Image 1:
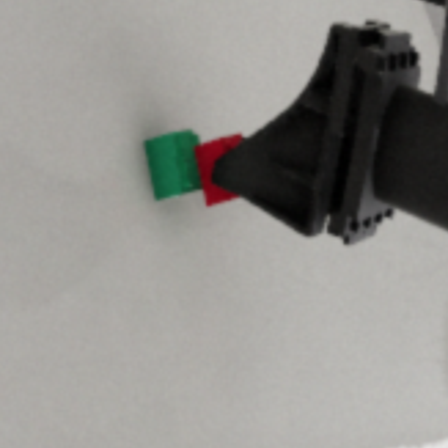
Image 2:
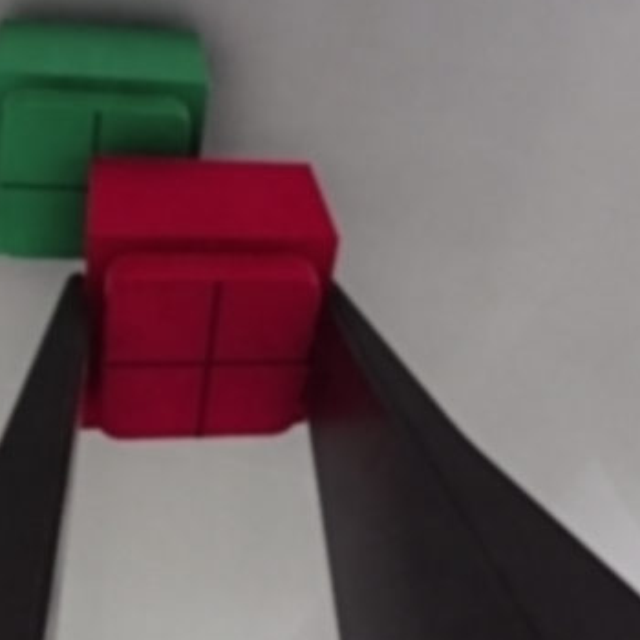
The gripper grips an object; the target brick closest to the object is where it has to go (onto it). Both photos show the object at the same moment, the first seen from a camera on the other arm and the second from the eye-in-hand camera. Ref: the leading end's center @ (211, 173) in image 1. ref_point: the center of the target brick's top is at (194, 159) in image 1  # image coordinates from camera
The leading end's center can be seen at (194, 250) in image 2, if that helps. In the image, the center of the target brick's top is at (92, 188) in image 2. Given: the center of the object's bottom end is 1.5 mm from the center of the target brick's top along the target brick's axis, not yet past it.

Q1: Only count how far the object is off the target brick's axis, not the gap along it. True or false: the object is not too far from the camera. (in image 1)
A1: False
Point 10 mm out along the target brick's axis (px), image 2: (90, 229)
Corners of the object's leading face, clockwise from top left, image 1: (193, 146), (215, 141), (228, 200), (206, 207)
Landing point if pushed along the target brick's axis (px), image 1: (209, 174)

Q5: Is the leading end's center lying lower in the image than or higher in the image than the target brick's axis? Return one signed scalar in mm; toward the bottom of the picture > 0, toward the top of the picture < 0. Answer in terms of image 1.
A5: 10

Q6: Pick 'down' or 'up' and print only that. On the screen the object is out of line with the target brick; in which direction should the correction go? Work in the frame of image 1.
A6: up
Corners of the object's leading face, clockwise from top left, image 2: (92, 155), (310, 162), (282, 332), (82, 333)
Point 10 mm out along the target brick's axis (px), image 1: (208, 155)
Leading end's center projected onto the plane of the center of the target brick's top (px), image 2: (193, 243)

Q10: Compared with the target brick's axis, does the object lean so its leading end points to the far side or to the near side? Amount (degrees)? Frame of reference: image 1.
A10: 0°

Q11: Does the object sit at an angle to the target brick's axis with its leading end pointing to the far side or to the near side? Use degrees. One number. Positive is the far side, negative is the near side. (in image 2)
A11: 1
